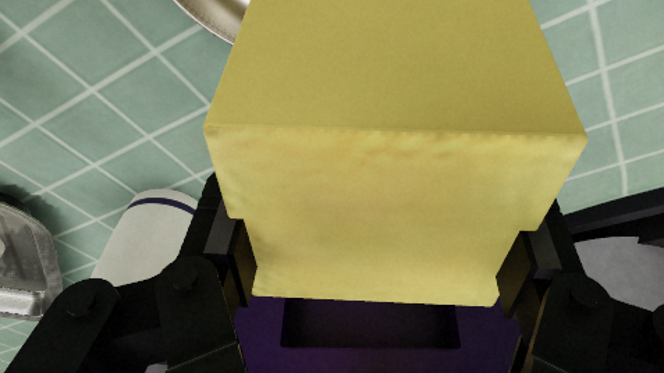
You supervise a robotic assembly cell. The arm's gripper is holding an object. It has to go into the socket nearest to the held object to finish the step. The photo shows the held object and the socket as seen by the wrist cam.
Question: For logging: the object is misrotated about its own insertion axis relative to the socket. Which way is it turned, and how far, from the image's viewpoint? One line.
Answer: clockwise 2.0 degrees

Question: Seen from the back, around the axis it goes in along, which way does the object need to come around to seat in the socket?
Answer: Counterclockwise

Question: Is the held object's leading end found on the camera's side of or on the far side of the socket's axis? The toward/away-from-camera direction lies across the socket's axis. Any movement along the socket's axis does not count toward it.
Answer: Camera's side

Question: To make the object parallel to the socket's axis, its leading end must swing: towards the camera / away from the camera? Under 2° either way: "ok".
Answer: ok

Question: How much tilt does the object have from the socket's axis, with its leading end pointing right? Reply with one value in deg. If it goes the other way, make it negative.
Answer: -0.7
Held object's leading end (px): (373, 210)
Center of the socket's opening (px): (368, 271)
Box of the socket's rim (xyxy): [279, 210, 461, 348]
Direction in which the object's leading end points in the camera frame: [-0.03, 0.66, 0.75]
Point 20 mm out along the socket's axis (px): (370, 247)
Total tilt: 1.4°
